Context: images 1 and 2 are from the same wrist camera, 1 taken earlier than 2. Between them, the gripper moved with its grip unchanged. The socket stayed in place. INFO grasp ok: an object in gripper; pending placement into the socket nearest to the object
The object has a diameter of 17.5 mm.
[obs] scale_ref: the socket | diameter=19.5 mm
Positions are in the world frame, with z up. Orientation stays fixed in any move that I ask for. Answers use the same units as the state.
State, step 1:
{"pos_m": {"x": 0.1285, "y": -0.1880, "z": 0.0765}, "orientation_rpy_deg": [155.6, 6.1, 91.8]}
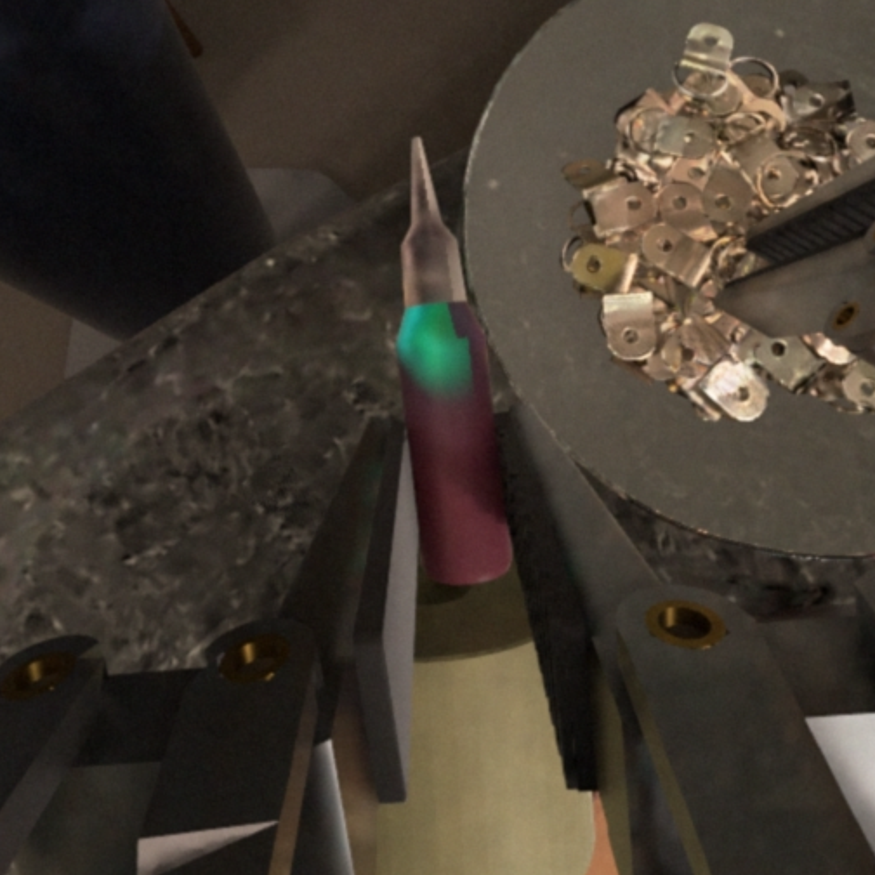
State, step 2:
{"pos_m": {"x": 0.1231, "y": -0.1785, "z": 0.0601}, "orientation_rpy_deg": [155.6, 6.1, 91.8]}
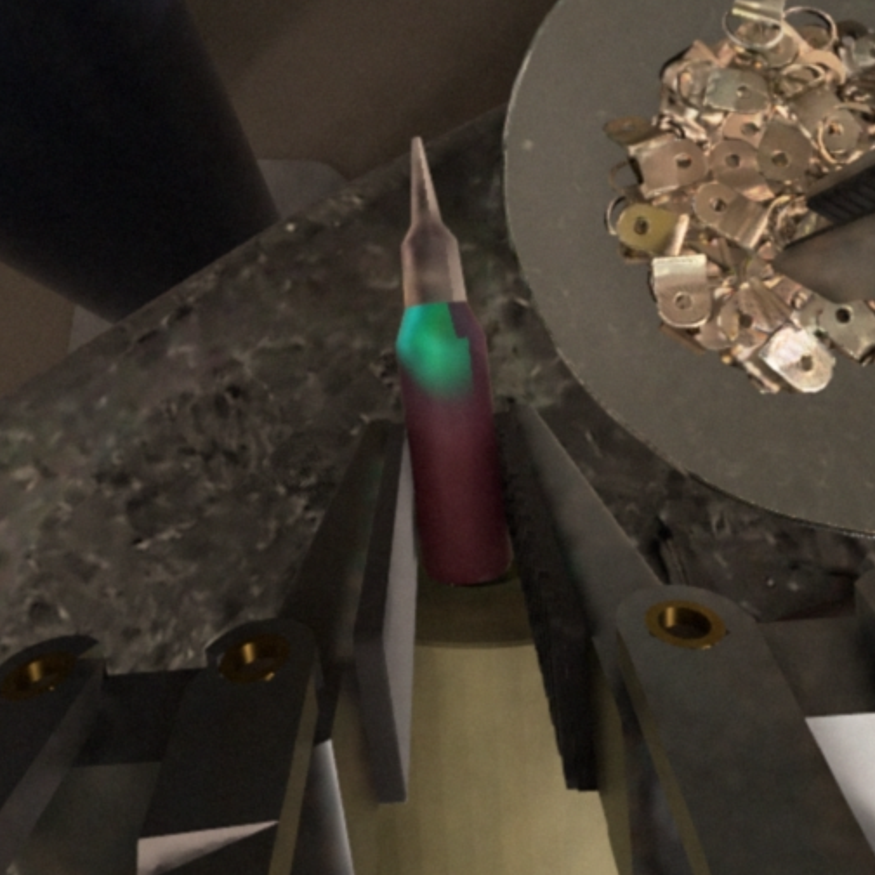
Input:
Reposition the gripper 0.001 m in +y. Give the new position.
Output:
{"x": 0.1231, "y": -0.1775, "z": 0.0601}

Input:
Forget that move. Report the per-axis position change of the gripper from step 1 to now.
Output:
{"x": -0.0054, "y": 0.0095, "z": -0.0164}

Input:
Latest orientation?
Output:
[155.6, 6.1, 91.8]

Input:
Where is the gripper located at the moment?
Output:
{"x": 0.1231, "y": -0.1785, "z": 0.0601}
